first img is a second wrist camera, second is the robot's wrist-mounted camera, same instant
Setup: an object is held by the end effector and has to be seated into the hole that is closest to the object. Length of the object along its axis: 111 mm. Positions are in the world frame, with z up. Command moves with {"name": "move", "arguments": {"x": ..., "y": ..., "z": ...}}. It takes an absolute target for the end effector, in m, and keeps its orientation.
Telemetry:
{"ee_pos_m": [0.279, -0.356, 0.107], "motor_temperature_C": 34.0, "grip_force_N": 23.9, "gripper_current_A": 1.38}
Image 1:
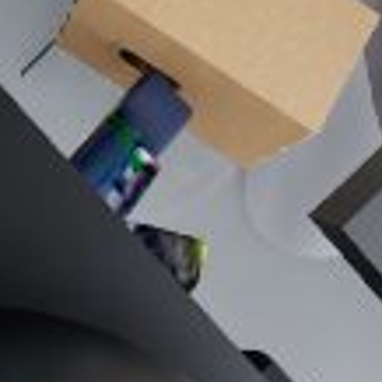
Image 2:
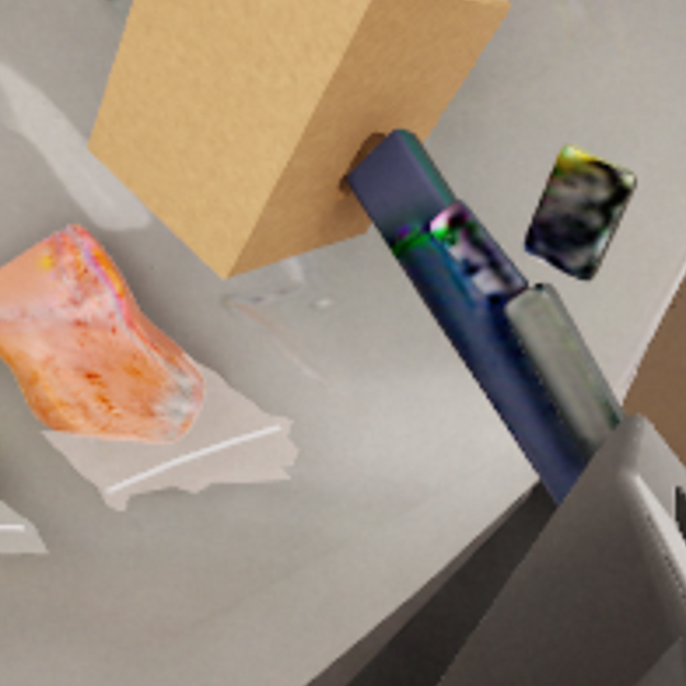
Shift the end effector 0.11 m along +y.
{"name": "move", "arguments": {"x": 0.279, "y": -0.246, "z": 0.107}}
